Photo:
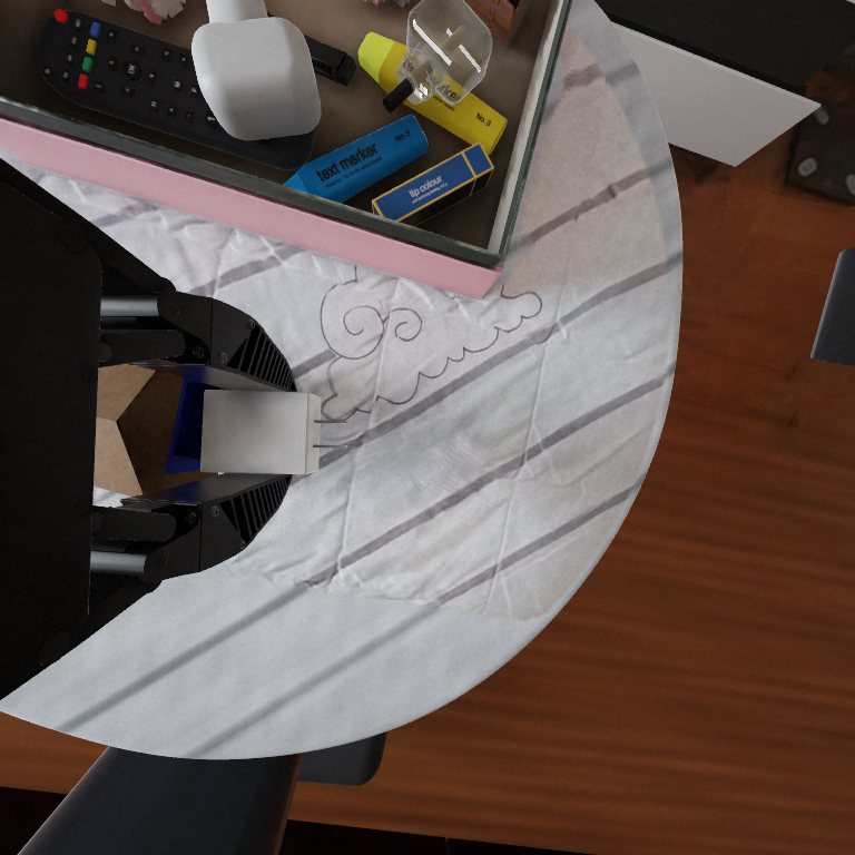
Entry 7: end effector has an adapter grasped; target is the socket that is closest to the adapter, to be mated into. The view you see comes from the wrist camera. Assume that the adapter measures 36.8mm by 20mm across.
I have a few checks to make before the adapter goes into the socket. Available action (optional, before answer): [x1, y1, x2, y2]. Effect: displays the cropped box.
[90, 290, 390, 590]
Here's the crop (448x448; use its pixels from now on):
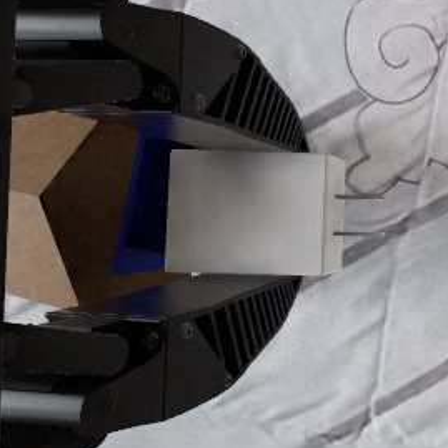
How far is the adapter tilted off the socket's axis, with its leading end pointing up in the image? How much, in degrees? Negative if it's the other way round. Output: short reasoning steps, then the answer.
Leading end at (184, 211)
50 mm back along its center line: (345, 215)
If it were straight, that would be at (333, 247)
The difference has a component of 34.0 px up in the image
At about 3.25 px/mm, that's 34.0 / 3.25 = 10.5 mm
Its rear end leans asin(10.5 / 50) = 12° that way, so its leading end points down in the image
Final answer: -12
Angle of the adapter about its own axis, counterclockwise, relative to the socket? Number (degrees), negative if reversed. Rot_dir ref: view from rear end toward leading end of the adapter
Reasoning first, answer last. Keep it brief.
Across its leading end, its midline runs from (181, 270) to (187, 153)
Matched to the socket, that would run from (183, 269) to (185, 153)
So it's rolled about 3° clockwise
Final answer: -3
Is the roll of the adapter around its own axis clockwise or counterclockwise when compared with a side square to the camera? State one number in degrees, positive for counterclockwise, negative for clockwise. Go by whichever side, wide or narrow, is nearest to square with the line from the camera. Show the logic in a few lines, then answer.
Across its leading end, its midline runs from (181, 270) to (187, 153)
Square to the camera, that would run from (182, 270) to (186, 153)
So it's rolled about 1° clockwise
Final answer: -1
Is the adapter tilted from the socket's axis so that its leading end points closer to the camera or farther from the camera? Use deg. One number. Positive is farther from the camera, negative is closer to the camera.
-6
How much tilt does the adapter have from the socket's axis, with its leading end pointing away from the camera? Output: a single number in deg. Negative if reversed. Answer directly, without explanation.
-6
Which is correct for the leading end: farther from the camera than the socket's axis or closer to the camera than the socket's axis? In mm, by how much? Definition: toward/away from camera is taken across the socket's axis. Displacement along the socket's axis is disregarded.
0.6 mm farther
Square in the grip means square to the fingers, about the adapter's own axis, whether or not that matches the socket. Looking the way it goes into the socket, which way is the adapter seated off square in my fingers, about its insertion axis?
Clockwise
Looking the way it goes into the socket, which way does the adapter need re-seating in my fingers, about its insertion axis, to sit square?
Counterclockwise
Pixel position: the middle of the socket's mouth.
(160, 199)
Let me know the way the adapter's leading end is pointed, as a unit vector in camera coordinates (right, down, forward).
[-1.00, -0.02, -0.02]
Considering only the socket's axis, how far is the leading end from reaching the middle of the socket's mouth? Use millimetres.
8.8 mm
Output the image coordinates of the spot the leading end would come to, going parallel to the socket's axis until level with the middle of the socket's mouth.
(159, 205)
